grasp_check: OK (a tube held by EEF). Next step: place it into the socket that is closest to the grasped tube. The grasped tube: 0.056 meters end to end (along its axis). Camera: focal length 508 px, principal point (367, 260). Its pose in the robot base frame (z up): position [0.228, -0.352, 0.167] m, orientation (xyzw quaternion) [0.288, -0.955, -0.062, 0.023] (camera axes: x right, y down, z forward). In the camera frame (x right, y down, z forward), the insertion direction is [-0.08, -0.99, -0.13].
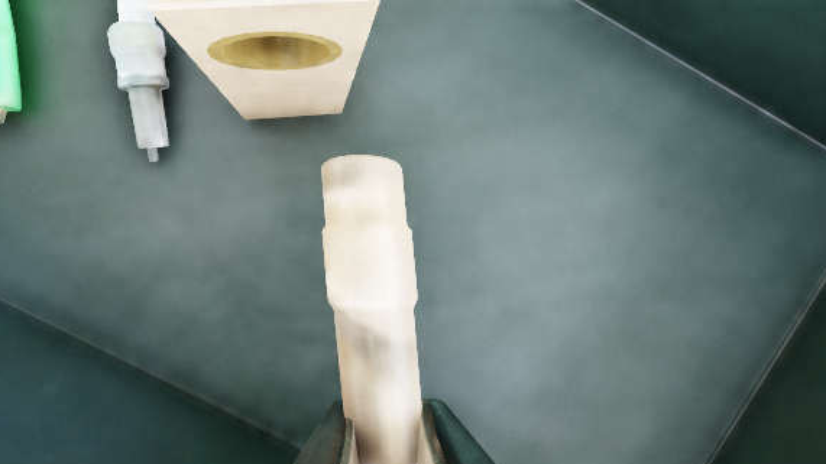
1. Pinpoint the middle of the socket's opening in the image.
(277, 53)
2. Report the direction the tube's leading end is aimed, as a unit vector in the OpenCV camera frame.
[-0.08, -1.00, 0.03]
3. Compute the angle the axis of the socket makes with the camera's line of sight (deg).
75.0
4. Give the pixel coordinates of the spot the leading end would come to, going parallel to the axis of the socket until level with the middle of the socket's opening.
(351, 46)
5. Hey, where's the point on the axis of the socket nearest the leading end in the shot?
(289, 169)
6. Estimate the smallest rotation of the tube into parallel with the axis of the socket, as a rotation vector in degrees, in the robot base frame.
[-7, -6, 0]
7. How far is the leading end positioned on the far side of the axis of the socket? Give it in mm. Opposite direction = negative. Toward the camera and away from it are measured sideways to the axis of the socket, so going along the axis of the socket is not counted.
-1.2
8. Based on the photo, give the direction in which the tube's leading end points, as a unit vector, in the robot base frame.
[0.61, -0.78, -0.16]
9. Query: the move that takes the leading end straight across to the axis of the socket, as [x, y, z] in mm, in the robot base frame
[10.4, 8.2, -0.3]
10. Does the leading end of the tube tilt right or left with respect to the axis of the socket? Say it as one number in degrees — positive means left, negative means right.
-0.8
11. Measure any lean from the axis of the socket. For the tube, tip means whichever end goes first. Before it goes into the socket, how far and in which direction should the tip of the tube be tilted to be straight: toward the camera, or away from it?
9.3° toward the camera
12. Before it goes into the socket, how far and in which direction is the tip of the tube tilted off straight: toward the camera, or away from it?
9.3° away from the camera
